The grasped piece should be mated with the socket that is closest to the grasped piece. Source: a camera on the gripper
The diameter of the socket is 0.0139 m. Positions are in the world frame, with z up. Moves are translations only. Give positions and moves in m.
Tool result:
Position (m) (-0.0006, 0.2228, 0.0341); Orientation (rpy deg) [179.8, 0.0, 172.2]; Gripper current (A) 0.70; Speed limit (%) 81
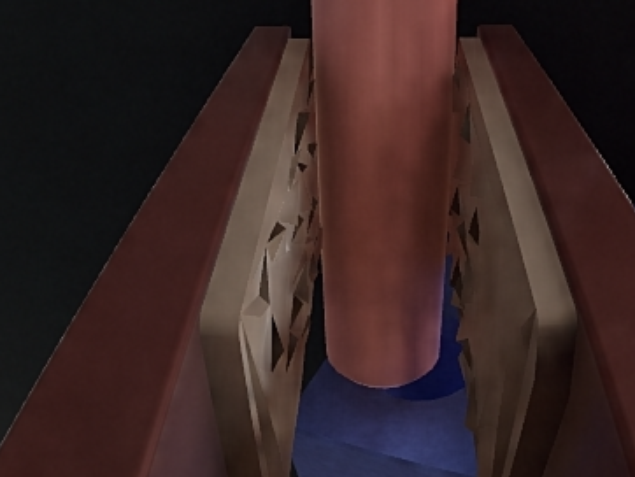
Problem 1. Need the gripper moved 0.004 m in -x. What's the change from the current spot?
(-0.0040, 0.0000, 0.0000)
